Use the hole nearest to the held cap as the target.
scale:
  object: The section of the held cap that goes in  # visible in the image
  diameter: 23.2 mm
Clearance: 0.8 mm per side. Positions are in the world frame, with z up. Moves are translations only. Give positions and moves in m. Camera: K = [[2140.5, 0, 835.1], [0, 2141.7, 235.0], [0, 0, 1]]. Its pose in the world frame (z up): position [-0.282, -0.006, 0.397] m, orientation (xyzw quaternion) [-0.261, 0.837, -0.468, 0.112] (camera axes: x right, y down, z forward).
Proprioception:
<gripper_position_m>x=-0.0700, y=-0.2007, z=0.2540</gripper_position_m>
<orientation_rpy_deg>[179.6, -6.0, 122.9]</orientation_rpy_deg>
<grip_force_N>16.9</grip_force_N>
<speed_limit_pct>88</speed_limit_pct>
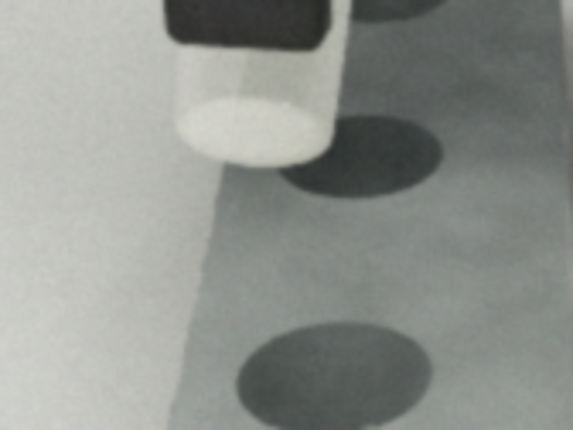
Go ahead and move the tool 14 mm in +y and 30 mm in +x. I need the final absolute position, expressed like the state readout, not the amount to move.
x=-0.0400, y=-0.1867, z=0.2540
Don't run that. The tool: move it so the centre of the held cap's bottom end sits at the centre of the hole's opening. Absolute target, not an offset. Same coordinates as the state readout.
x=-0.0809, y=-0.2112, z=0.2496
